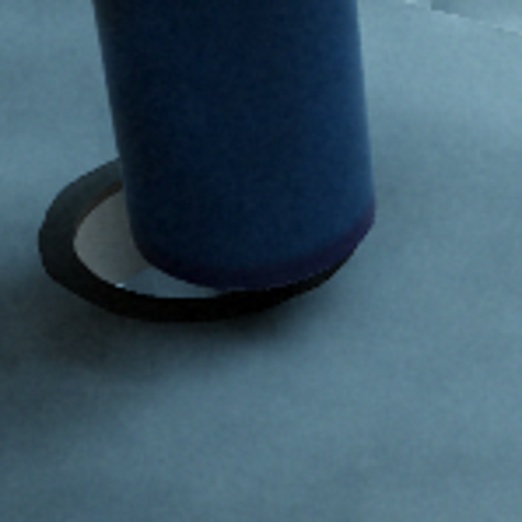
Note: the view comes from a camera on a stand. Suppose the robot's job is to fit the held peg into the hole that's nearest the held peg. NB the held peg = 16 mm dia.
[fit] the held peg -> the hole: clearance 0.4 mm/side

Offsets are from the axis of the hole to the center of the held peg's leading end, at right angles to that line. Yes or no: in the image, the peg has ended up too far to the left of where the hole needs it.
No
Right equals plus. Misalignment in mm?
3.6 mm
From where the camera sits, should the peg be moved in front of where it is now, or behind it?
behind
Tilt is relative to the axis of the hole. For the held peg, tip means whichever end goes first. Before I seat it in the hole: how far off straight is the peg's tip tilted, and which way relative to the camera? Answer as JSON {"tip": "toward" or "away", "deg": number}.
{"tip": "away", "deg": 3.4}
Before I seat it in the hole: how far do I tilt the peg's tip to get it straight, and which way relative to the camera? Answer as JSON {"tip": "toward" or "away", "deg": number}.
{"tip": "toward", "deg": 3.4}
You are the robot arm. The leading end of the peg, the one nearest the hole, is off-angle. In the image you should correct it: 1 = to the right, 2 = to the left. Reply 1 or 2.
2
